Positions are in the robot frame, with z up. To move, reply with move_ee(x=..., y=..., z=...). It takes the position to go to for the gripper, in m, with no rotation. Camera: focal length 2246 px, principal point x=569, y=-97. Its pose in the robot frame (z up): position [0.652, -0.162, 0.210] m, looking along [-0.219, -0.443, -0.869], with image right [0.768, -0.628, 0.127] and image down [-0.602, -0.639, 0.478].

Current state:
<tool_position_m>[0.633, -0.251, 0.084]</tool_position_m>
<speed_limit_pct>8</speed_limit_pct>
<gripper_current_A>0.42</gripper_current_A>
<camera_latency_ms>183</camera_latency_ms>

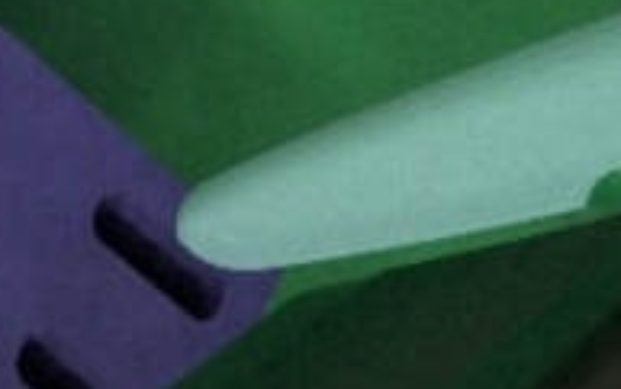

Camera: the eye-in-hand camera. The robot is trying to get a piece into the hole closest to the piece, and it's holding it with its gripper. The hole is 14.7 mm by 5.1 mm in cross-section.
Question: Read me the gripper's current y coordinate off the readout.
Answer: -0.251

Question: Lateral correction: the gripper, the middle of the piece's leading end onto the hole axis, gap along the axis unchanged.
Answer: move_ee(x=0.633, y=-0.251, z=0.085)

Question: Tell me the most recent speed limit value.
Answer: 8%

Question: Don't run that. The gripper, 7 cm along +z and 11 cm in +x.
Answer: move_ee(x=0.743, y=-0.251, z=0.154)
